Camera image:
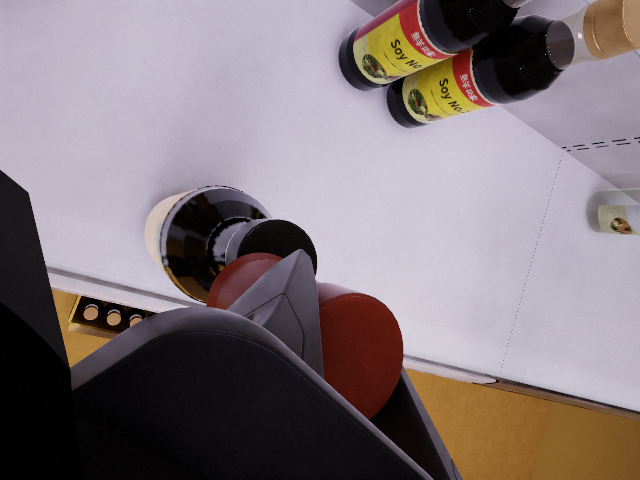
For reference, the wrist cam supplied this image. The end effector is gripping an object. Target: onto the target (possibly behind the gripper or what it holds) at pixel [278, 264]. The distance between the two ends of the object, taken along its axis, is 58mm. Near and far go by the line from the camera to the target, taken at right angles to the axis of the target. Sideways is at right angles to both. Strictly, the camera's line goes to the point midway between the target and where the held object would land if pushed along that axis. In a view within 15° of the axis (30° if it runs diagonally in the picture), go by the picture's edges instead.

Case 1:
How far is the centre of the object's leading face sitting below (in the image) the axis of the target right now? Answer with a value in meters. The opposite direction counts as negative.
0.0168
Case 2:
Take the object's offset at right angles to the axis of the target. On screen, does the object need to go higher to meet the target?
Yes
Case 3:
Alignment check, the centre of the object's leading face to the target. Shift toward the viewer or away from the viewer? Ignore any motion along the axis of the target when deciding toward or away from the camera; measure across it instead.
Away
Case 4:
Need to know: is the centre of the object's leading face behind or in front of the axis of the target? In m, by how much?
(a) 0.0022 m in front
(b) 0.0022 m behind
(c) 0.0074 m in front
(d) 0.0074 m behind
a
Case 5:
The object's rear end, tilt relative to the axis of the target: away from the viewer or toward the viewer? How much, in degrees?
Away, 3.6°
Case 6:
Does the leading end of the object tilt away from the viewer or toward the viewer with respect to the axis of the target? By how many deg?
Toward, 3.6°
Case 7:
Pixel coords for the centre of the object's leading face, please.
(260, 307)
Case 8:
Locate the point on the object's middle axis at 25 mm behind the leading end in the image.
(291, 327)
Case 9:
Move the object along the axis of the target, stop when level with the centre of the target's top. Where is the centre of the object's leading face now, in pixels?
(252, 302)
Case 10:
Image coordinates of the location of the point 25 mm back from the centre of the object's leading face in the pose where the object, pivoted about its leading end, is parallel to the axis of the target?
(286, 325)
